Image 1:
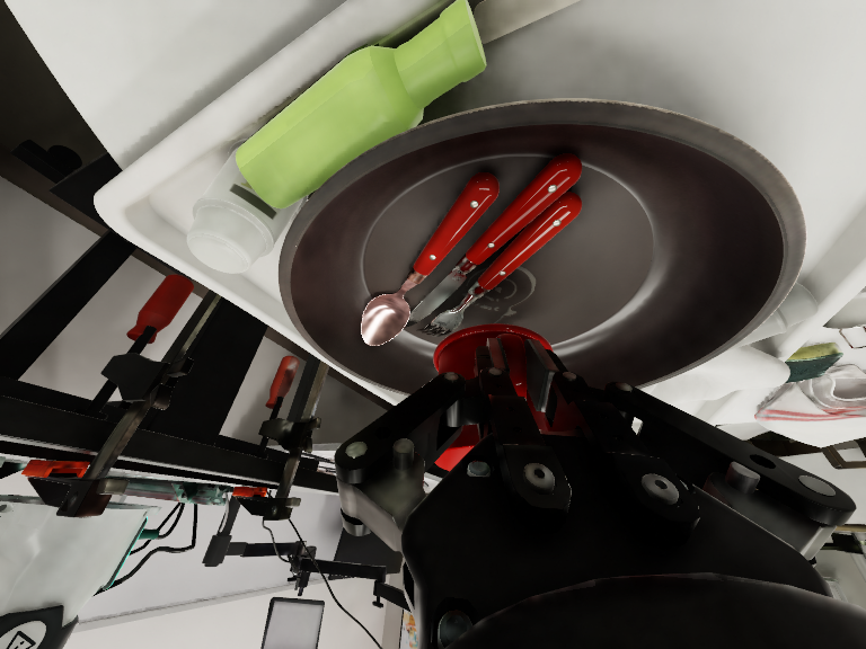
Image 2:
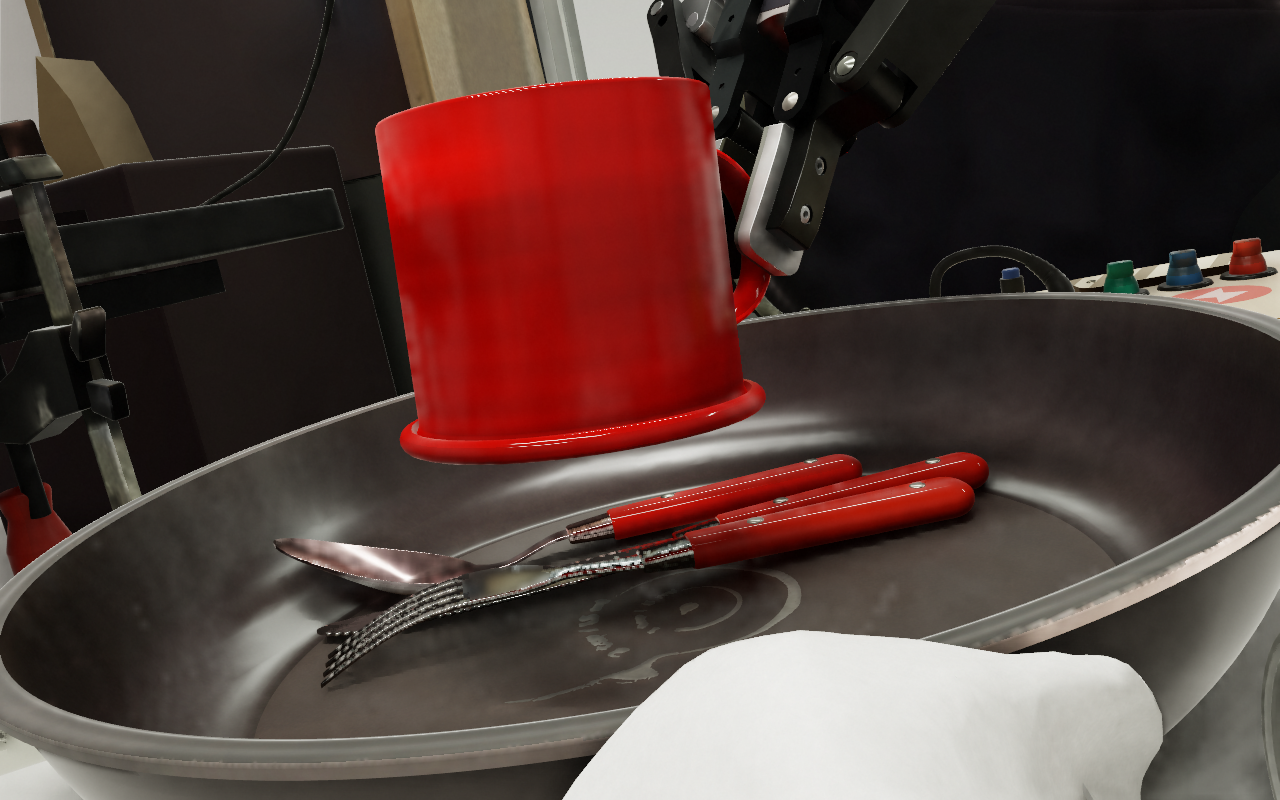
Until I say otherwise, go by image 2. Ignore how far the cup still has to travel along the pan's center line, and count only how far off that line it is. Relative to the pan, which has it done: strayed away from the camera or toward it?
toward

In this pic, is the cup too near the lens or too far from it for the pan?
Too near

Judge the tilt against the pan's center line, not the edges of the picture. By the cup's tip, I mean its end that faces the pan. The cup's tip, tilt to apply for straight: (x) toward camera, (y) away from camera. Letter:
y

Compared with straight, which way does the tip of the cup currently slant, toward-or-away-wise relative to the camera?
Toward the camera

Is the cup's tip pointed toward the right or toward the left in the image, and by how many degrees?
Toward the left, 4°

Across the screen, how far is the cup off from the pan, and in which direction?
12.8 mm to the left

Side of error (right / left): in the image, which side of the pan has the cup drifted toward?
Left
